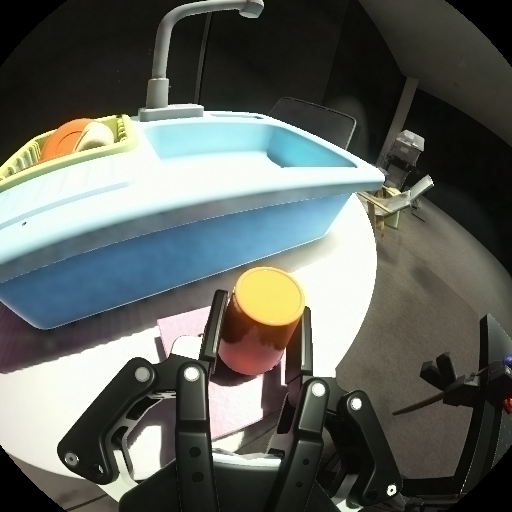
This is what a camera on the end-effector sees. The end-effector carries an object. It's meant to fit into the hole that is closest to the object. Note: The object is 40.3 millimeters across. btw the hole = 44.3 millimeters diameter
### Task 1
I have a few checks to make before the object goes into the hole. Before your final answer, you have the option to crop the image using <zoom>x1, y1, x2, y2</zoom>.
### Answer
<zoom>180, 280, 330, 430</zoom>
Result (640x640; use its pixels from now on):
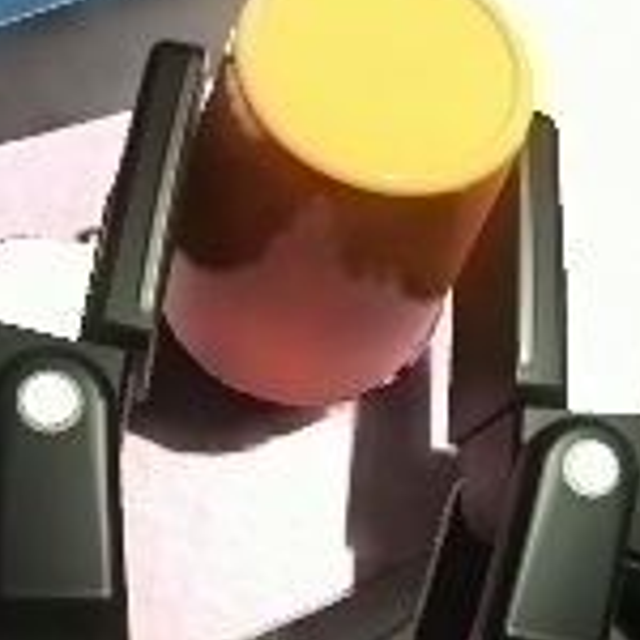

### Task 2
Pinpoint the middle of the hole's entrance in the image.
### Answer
(299, 261)

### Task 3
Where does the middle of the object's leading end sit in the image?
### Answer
(297, 272)

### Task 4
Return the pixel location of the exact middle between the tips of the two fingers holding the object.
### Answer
(343, 113)

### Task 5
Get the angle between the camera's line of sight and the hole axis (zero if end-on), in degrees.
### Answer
25°

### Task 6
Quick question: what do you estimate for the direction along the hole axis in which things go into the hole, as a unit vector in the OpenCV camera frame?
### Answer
[-0.17, 0.71, 0.69]

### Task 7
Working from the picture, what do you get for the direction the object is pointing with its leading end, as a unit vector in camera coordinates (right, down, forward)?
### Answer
[-0.19, 0.72, 0.67]

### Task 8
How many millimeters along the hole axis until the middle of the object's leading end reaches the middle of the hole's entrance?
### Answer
1.3 mm

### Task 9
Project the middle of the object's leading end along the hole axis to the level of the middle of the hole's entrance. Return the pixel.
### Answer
(296, 275)

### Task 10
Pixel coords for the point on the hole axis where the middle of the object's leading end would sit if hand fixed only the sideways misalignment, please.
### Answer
(301, 257)

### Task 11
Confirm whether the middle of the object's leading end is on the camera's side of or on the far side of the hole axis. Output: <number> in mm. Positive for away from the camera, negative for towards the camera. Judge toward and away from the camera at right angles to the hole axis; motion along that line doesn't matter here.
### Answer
-2.4

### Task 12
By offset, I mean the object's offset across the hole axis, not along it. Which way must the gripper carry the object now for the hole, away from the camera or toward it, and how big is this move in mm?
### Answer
Away from the camera, 2.4 mm.

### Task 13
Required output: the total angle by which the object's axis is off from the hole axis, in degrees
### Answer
1°
